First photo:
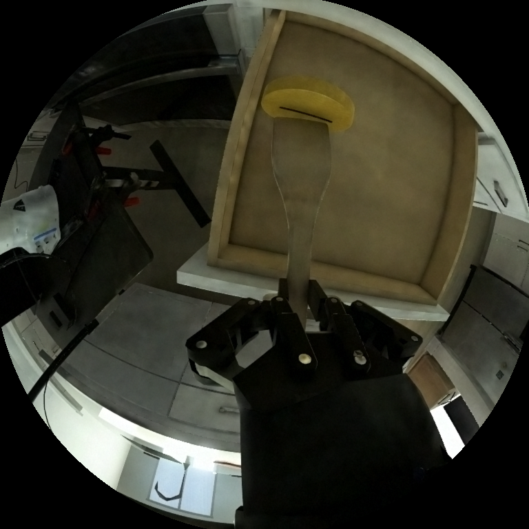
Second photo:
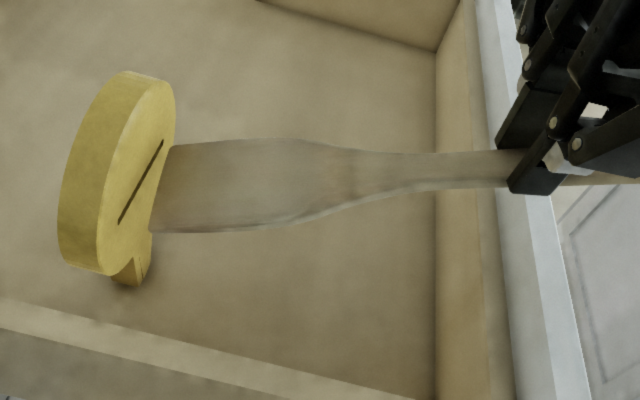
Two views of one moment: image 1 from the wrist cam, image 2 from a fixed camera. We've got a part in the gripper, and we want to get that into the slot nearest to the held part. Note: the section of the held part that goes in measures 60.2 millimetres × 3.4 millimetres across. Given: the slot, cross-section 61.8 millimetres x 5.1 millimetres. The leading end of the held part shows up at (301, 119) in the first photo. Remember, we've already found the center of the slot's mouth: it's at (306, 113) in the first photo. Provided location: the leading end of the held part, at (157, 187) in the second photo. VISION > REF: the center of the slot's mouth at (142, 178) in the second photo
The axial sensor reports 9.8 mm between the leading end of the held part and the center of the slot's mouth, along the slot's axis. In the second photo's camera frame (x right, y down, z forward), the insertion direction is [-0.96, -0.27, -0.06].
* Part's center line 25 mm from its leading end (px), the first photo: (301, 136)
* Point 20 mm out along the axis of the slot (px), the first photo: (303, 128)
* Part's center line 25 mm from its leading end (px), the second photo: (206, 184)
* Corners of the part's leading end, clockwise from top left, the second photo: (167, 147), (168, 151), (147, 231), (145, 227)
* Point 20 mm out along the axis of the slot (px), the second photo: (180, 189)
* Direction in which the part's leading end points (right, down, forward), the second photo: [-1.00, 0.05, 0.06]
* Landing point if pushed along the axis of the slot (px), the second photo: (139, 181)
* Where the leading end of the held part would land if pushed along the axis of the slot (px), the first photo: (303, 112)
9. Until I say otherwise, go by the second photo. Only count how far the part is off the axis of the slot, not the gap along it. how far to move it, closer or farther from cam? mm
farther, 4.5 mm
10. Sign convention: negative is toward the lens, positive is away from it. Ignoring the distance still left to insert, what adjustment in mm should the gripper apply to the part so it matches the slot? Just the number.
4.5
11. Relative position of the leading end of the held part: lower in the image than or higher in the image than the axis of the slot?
Lower
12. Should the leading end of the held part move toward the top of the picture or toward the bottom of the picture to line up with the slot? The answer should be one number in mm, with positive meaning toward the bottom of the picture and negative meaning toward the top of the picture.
-1.9
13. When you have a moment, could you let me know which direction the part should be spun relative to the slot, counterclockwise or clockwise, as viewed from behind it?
Clockwise
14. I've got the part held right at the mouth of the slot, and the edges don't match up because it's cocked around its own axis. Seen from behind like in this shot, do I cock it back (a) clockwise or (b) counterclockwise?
a
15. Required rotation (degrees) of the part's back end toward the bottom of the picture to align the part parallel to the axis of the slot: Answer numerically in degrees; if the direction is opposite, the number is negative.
18
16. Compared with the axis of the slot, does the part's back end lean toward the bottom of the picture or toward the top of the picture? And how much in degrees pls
Up, 18 degrees
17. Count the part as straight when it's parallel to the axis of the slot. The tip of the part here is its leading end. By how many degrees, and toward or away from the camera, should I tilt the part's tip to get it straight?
8 degrees, toward the camera.
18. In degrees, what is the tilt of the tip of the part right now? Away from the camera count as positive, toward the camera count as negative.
+8°
